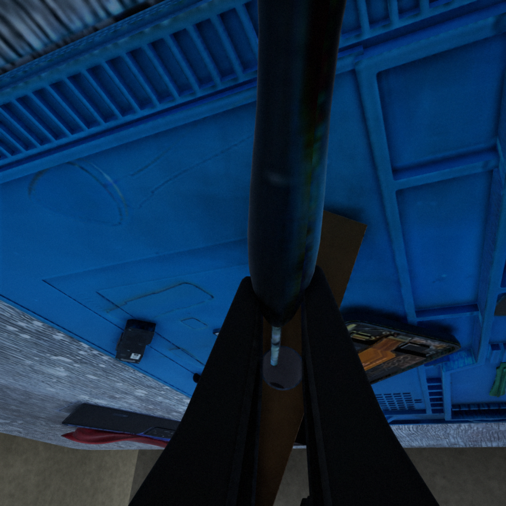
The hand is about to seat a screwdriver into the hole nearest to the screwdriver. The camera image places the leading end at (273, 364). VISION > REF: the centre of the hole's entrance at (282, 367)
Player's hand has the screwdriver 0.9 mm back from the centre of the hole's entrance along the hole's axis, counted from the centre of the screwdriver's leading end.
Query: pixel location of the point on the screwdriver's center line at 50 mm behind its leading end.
(280, 281)

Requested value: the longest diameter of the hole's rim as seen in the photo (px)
42 px

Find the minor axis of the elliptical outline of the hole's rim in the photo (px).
40 px

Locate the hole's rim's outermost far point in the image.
(287, 348)

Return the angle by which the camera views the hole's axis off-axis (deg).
19°

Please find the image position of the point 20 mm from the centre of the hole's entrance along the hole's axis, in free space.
(289, 341)

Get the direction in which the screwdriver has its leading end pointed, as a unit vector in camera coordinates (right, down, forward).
[0.02, 0.54, 0.84]

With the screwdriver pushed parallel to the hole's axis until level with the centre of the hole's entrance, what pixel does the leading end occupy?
(273, 365)

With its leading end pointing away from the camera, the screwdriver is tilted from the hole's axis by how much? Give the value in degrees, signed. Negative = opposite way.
+2

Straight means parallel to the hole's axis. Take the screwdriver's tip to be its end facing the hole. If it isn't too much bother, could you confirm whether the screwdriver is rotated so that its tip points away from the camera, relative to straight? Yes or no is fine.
Yes

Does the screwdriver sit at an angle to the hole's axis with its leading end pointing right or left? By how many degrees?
Right, 3°

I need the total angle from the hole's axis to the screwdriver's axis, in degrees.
3°

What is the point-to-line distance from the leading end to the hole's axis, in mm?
2.5 mm
